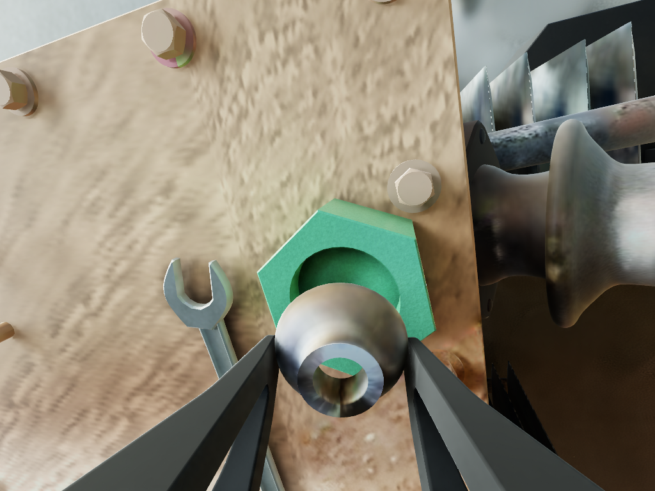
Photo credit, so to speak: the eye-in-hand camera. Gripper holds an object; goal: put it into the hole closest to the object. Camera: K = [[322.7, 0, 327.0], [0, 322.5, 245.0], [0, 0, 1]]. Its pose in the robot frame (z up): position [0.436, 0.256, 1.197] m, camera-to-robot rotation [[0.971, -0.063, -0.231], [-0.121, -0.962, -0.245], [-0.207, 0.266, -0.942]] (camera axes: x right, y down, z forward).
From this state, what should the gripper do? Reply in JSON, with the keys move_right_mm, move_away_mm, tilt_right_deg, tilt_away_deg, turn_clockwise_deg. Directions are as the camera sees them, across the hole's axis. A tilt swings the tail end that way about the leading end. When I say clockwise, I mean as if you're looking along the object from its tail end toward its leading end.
{"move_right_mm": -3.9, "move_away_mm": -2.0, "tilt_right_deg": -9, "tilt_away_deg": 3, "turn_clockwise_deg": 0}

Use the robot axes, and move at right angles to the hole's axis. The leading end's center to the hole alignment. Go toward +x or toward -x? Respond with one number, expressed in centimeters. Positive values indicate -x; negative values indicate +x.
+0.3

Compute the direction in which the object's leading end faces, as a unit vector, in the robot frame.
[-0.16, 0.01, -0.99]

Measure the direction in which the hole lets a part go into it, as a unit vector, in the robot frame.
[0.00, 0.00, -1.00]

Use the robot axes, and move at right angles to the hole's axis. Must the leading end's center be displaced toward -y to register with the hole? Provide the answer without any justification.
No
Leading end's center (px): (340, 340)
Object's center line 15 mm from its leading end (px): (340, 369)
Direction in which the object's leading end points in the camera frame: [0.05, -0.26, 0.96]
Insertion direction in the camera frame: [0.21, -0.27, 0.94]
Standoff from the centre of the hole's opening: 2.4 cm
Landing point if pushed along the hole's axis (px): (350, 308)
